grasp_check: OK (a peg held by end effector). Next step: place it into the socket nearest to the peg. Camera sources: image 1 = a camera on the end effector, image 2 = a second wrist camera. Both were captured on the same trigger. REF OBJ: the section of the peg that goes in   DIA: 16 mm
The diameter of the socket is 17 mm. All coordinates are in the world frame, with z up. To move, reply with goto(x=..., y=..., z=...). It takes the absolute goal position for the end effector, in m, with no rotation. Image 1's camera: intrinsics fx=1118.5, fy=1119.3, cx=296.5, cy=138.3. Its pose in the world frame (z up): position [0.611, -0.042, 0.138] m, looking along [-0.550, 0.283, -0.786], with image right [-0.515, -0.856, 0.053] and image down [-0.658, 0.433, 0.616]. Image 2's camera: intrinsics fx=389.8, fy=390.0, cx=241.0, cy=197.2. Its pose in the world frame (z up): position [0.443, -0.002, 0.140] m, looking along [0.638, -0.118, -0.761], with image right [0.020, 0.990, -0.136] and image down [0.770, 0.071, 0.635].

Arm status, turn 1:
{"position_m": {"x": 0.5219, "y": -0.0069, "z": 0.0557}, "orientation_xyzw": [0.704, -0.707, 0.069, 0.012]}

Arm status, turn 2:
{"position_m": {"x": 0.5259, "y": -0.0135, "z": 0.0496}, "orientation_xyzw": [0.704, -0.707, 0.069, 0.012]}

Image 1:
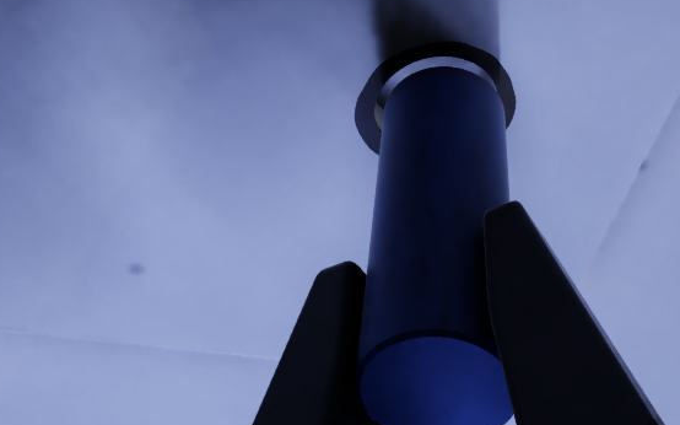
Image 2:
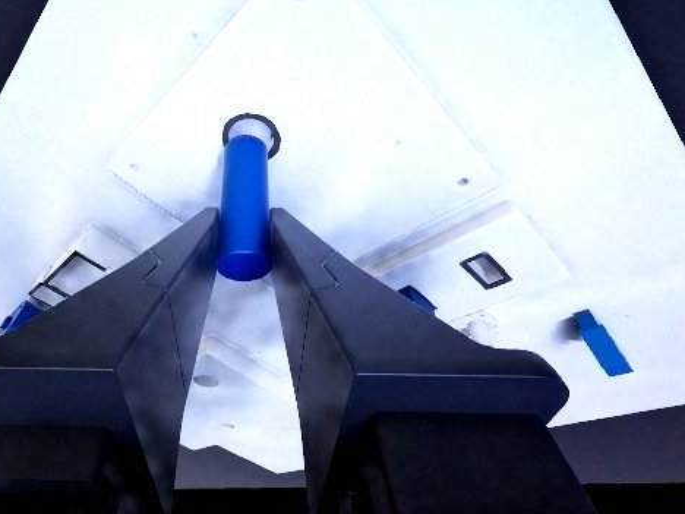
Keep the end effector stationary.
goto(x=0.5259, y=-0.0135, z=0.0496)
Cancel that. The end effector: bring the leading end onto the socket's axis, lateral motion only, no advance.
goto(x=0.5240, y=-0.0123, z=0.0496)
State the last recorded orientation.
[0.704, -0.707, 0.069, 0.012]
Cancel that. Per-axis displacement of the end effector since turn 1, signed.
{"x": 0.0040, "y": -0.0066, "z": -0.0061}
